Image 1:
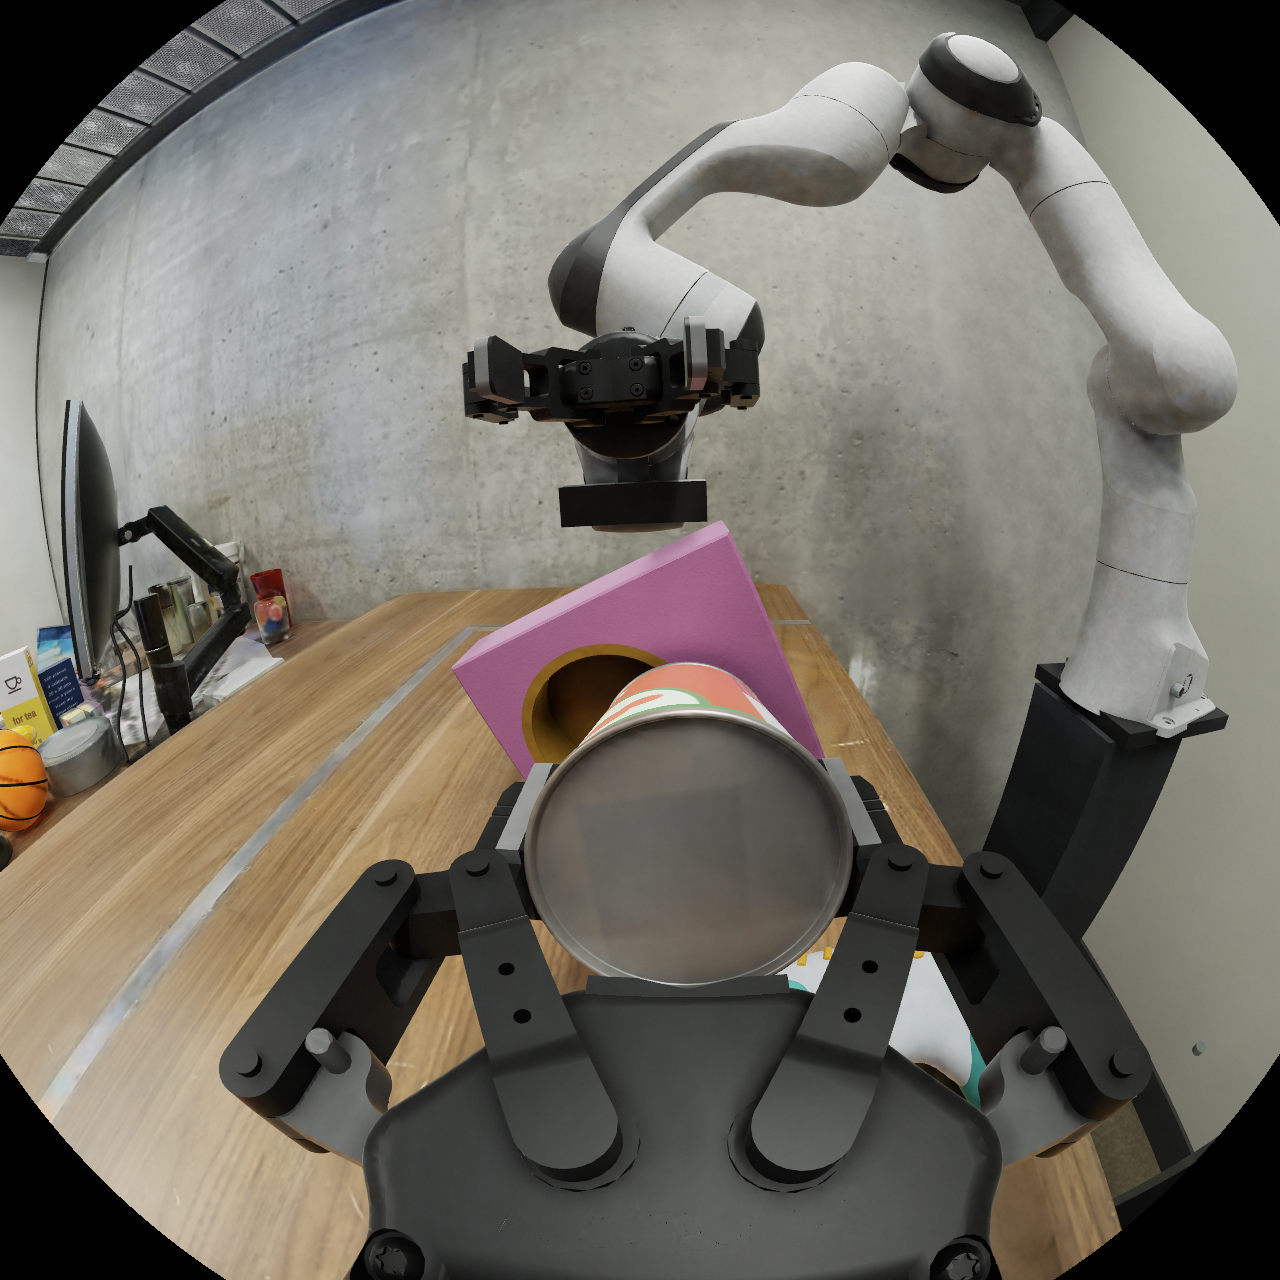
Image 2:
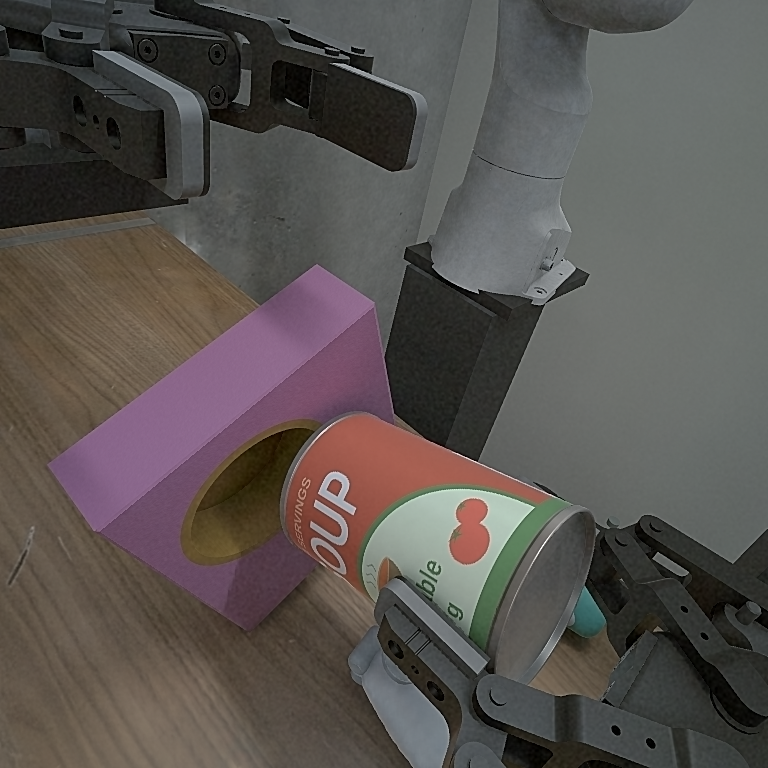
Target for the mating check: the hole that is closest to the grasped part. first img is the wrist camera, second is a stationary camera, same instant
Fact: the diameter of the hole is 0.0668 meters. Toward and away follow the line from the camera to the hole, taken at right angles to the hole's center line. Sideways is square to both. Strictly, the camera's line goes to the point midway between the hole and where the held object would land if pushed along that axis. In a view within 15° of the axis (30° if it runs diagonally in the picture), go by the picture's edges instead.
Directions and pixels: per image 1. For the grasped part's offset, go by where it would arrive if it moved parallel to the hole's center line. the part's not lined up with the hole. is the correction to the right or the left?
to the left
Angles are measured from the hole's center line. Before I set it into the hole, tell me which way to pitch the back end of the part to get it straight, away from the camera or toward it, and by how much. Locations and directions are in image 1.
Away from the camera by 17°
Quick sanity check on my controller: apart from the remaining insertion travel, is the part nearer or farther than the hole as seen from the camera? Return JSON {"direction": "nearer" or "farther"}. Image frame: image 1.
{"direction": "nearer"}
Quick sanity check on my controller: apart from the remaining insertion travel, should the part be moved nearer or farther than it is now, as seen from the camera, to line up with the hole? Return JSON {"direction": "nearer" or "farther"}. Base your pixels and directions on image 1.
{"direction": "farther"}
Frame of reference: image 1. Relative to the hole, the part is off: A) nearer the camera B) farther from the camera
A
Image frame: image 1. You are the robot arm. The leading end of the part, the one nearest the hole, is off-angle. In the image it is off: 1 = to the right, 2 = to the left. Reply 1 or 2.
1
